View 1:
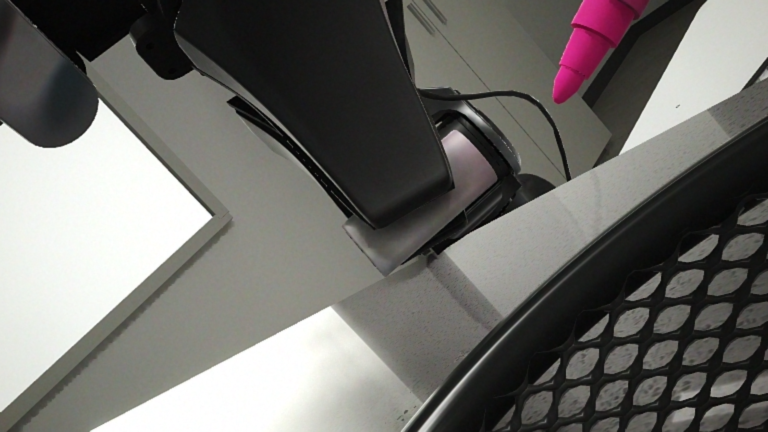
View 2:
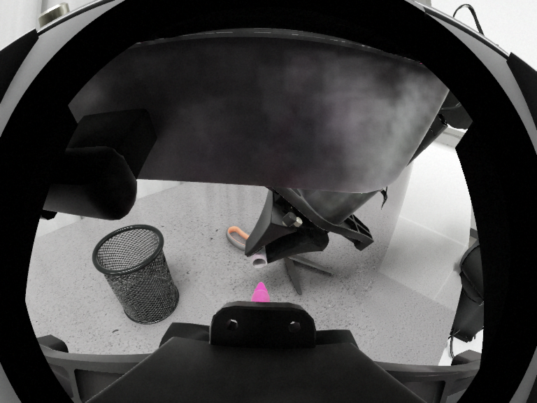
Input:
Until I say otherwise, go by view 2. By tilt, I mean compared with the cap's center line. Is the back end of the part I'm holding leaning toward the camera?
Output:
Yes.
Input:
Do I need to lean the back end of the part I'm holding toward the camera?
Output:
No.
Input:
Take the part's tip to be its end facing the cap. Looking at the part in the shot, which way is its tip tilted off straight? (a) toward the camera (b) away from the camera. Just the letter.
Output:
b
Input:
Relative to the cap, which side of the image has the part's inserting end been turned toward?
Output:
Right
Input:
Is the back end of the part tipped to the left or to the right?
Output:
left
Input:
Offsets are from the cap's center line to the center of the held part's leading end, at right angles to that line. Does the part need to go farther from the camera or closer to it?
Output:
Closer to the camera, by 2.9 mm.
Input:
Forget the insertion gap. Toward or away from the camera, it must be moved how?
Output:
Toward the camera
